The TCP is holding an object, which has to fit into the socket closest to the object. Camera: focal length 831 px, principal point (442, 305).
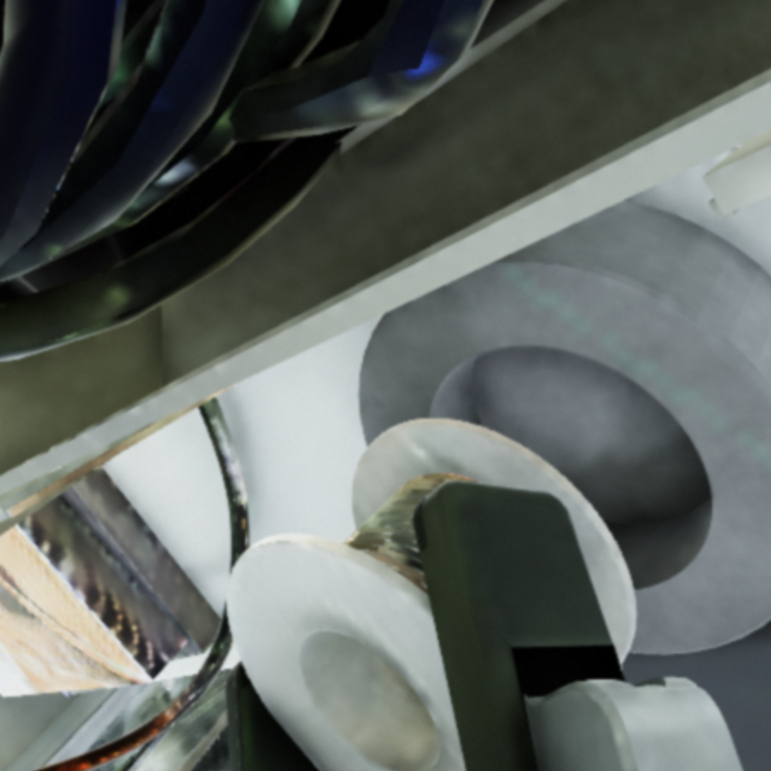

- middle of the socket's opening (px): (559, 475)
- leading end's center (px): (484, 557)
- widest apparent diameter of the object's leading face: 331 px
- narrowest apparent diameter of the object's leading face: 204 px
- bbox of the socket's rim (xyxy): [428, 346, 712, 591]
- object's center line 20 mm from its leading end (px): (413, 645)
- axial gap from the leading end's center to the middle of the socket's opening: 20 mm
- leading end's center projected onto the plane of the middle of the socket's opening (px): (532, 479)
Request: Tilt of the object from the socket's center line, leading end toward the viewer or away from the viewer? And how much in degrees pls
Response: 0°
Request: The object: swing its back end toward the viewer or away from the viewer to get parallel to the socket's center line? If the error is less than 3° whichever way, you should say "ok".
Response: ok
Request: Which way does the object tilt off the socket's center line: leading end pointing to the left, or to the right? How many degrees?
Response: 6° right
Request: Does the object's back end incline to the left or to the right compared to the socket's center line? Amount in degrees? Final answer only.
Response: 6° left
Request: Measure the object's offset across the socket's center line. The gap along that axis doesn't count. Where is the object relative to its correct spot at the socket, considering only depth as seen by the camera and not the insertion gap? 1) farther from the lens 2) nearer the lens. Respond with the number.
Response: 1
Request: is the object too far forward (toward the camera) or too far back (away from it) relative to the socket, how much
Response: too far back, 4 mm
